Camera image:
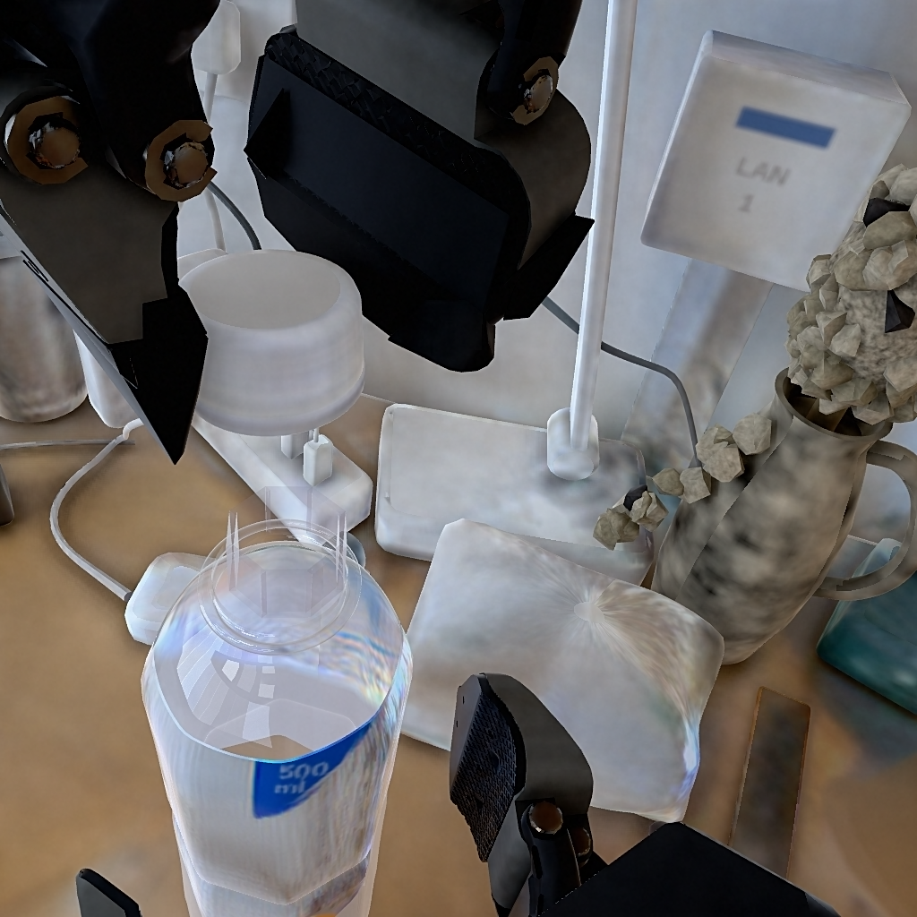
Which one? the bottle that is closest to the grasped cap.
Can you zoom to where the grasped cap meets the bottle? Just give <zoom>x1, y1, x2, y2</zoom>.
<zoom>40, 210, 460, 630</zoom>
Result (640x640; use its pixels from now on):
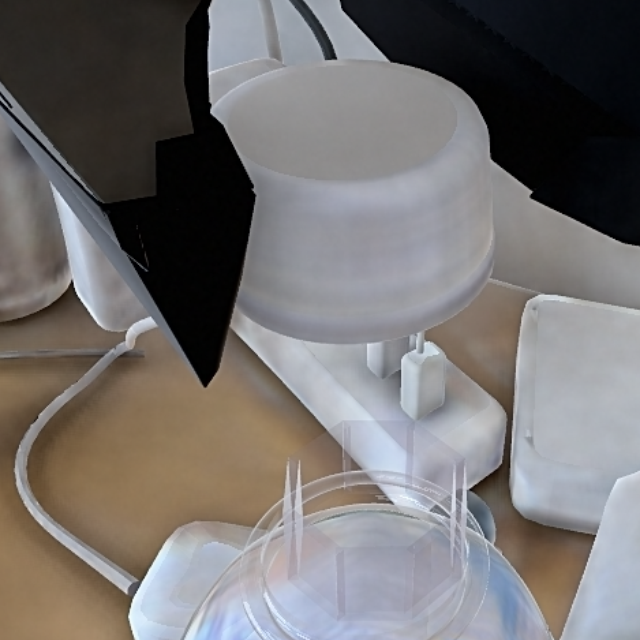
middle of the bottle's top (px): (377, 484)
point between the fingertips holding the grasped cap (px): (334, 245)
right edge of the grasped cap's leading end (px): (494, 253)
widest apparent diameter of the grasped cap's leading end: 278 px
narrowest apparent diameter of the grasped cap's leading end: 161 px
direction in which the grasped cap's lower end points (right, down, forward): [-0.07, 0.75, 0.66]
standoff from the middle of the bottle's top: 35.3 mm
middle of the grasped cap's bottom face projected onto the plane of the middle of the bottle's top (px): (360, 471)
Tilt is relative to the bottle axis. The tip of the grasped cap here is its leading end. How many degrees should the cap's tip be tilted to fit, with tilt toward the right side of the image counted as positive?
-4.2°
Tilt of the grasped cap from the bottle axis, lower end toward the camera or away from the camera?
toward
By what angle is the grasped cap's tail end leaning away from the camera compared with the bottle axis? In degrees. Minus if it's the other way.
2.9
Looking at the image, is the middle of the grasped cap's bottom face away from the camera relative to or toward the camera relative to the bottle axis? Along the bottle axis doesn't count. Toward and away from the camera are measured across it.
away
